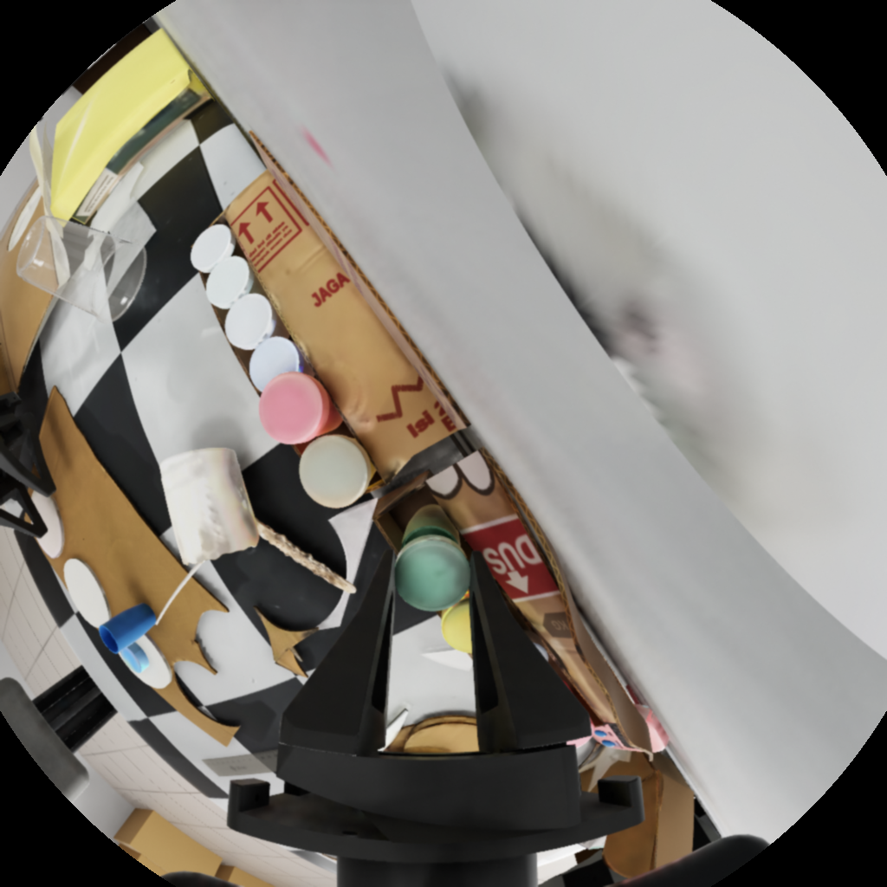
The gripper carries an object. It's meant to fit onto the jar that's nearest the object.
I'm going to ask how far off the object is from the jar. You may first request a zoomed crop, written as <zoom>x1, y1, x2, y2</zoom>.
<zoom>360, 470, 500, 610</zoom>
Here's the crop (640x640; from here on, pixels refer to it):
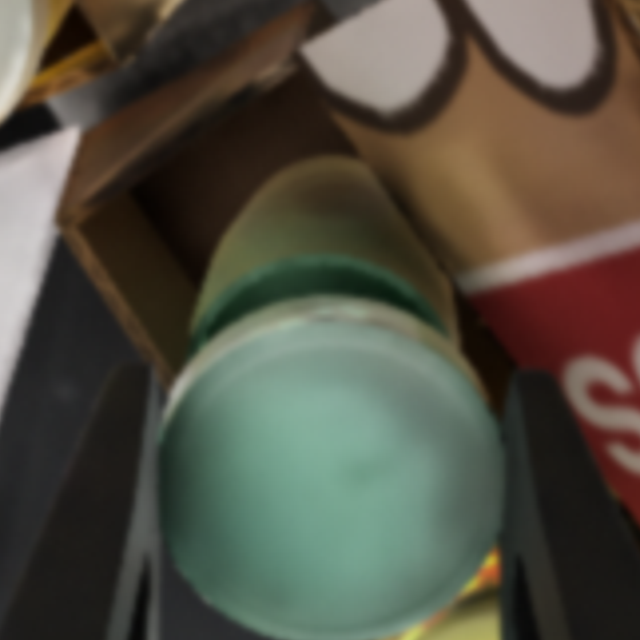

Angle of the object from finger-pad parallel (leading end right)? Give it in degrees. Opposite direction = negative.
-0.5

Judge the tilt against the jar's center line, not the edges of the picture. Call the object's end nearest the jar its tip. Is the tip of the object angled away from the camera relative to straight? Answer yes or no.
yes

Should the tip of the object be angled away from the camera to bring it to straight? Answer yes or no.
no

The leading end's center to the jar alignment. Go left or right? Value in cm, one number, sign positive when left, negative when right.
+0.1

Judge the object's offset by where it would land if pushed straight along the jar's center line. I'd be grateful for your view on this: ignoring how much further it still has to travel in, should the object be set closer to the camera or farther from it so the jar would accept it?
closer

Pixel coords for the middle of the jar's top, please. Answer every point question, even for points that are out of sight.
x=321, y=383

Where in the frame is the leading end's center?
x=329, y=457

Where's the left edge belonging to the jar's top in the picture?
x=184, y=372

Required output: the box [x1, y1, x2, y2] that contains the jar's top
[184, 253, 458, 506]

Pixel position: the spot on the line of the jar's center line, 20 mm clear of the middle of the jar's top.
x=314, y=470

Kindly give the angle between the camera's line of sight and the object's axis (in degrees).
19.0

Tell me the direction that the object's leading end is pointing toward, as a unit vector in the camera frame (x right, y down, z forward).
[-0.06, 0.02, 1.00]

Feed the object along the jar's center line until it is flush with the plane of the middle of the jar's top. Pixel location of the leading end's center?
x=330, y=437

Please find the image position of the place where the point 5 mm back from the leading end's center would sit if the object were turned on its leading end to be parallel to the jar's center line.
x=327, y=479
